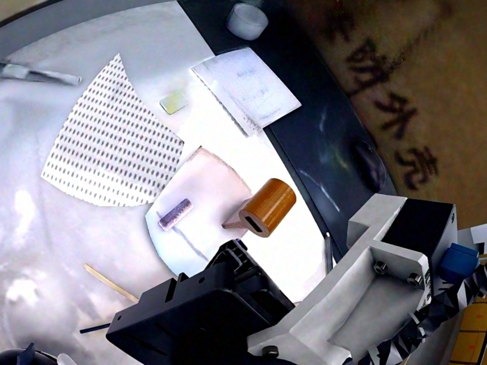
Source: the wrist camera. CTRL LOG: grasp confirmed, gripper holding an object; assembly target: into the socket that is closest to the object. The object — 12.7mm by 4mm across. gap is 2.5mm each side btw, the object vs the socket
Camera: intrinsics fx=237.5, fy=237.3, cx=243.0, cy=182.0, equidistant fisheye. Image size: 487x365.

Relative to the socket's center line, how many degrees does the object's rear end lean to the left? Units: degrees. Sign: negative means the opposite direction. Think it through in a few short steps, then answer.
Leading end at (242, 243)
10 mm back along its center line: (234, 252)
If it were straight, that would be at (234, 252)
The difference has a component of 0.0 px to the left
At about 1.34 px/mm, that's 0.0 / 1.34 = 0.0 mm
Its rear end leans asin(0.0 / 10) = 0° that way
Answer: 0
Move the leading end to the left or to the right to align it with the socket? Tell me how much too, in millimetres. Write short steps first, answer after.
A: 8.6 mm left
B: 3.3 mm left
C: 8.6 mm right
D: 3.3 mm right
Leading end at (242, 243), socket at (253, 224)
Gap along the axis ≈ 18.7 mm
Pushed straight in, it lands at (257, 226)
Its miss has a component of 4.1 px to the right
Scale that way ≈ 1.25 px/mm
Offset = 4.1 / 1.25 = 3.3 mm
Answer: B
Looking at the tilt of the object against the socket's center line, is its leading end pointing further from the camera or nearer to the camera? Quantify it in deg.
0°
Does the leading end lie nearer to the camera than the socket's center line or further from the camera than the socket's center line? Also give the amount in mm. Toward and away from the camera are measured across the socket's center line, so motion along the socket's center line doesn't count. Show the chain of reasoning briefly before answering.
Leading end at (242, 243), socket at (253, 224)
Gap along the axis ≈ 18.7 mm
Pushed straight in, it lands at (257, 226)
Its miss has a component of 1.4 px nearer to the camera
Scale that way ≈ 0.49 px/mm
Offset = 1.4 / 0.49 = 2.9 mm
Answer: 2.9 mm nearer
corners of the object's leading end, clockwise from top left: (236, 237), (239, 237), (248, 249), (246, 248)
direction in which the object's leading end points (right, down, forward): [0.62, -0.62, 0.47]
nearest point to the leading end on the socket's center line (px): (238, 241)
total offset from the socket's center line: 4.3 mm
